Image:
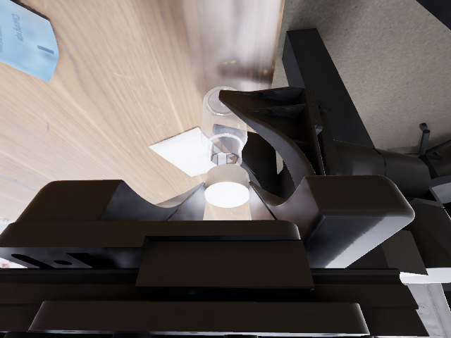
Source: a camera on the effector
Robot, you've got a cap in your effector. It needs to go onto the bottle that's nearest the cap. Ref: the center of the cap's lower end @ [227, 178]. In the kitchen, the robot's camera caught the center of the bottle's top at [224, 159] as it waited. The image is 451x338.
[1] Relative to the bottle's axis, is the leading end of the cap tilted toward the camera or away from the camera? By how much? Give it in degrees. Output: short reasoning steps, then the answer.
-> If it were straight, the cap would be seen about 63° from end-on
It's seen about 51° from end-on
Its back end leans 63 - 51 = 12° toward the camera, so its leading end points away from the camera
So: away, 12 degrees
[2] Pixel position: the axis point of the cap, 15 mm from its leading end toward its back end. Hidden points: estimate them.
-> [227, 193]
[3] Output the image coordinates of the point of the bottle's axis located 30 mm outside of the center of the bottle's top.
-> [224, 189]
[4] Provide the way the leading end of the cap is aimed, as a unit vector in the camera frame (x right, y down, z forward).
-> [0.01, -0.75, 0.66]
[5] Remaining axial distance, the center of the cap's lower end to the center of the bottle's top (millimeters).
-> 21.2 mm
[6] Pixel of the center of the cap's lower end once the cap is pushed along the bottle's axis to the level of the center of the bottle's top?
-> [226, 157]
